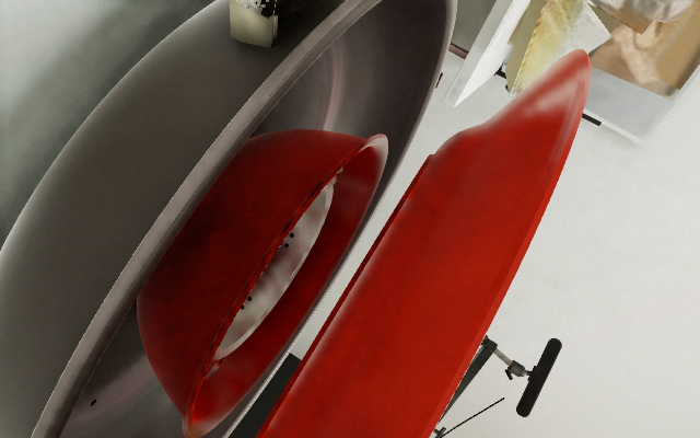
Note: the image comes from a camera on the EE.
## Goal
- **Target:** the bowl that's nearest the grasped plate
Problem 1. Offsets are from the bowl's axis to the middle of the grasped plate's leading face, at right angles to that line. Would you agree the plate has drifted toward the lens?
Yes
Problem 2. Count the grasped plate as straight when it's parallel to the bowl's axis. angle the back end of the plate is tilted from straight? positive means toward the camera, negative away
-4°
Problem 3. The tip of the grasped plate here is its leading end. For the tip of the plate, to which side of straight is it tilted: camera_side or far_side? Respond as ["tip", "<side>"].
["tip", "camera_side"]
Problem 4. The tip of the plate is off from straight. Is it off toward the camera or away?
toward
